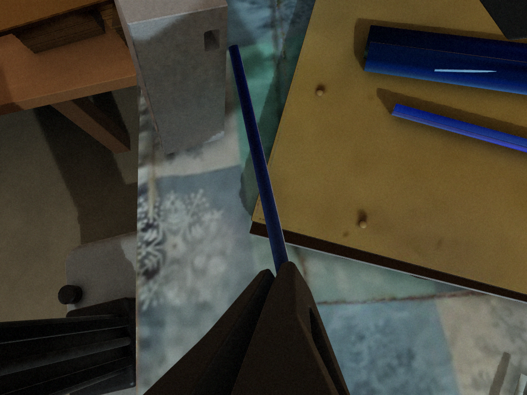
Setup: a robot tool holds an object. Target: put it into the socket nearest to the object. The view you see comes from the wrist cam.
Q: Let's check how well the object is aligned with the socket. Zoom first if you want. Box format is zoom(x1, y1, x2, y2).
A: zoom(180, 0, 310, 130)
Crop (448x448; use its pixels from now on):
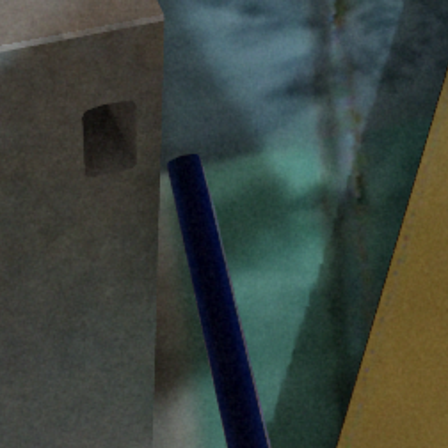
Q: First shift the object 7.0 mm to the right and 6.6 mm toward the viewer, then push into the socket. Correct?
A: No. That move goes the wrong way. Tilt the object's tail end 9.2° to the right and 11.5° away from the viewer, pivoting on its leading end. Turn it 14.8° clockwise, as seen from its tail end. Move the object 7.0 mm to the left and 6.6 mm toward the viewer. Then slide it straight in.
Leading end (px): [189, 182]
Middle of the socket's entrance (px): [110, 139]
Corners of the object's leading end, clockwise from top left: [164, 159], [198, 149], [213, 204], [181, 213]
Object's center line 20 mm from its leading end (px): [213, 289]
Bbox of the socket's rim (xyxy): [81, 97, 136, 179]
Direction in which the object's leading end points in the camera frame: [-0.19, -0.86, 0.47]
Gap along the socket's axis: 6.1 mm
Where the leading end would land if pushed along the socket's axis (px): [173, 148]
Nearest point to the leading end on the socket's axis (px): [126, 174]
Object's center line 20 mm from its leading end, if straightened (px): [246, 299]
